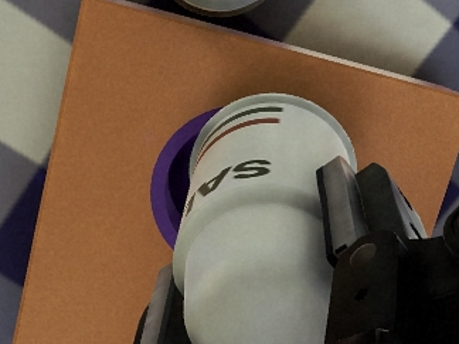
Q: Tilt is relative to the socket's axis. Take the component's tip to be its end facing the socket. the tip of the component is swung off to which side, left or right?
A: right

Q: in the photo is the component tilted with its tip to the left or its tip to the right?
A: right

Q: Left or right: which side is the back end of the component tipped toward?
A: Left

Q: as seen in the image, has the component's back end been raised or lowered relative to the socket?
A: it's been lowered.

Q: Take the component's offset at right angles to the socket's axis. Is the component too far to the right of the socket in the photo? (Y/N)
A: Y

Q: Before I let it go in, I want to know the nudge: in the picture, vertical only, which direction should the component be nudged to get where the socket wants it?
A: Down

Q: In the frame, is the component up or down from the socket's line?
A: It's up from the line in the frame.

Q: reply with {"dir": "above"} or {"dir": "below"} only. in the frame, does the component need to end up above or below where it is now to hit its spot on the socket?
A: {"dir": "below"}
